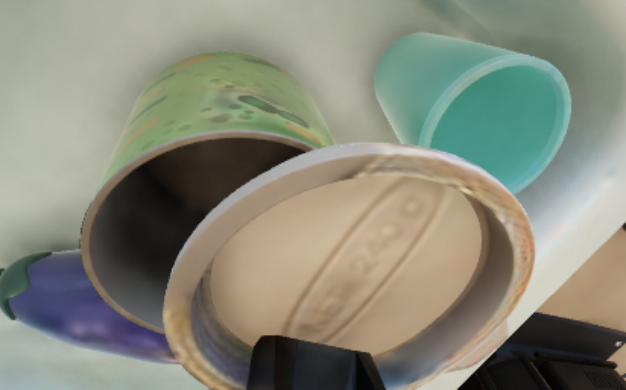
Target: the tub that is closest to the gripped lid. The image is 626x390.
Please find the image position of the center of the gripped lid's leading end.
(352, 273)
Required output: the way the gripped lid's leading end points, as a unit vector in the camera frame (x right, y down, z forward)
[-0.19, -0.56, 0.80]
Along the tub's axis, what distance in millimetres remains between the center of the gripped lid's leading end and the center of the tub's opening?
19 mm
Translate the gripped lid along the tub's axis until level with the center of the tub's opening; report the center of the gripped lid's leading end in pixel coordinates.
(330, 216)
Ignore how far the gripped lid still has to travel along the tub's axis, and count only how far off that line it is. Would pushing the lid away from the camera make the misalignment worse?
No
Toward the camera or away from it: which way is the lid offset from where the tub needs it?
Toward
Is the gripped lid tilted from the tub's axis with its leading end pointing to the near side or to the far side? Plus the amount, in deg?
0 degrees
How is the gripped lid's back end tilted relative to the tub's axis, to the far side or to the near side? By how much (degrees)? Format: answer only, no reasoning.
0 degrees
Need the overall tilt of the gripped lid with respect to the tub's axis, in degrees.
5
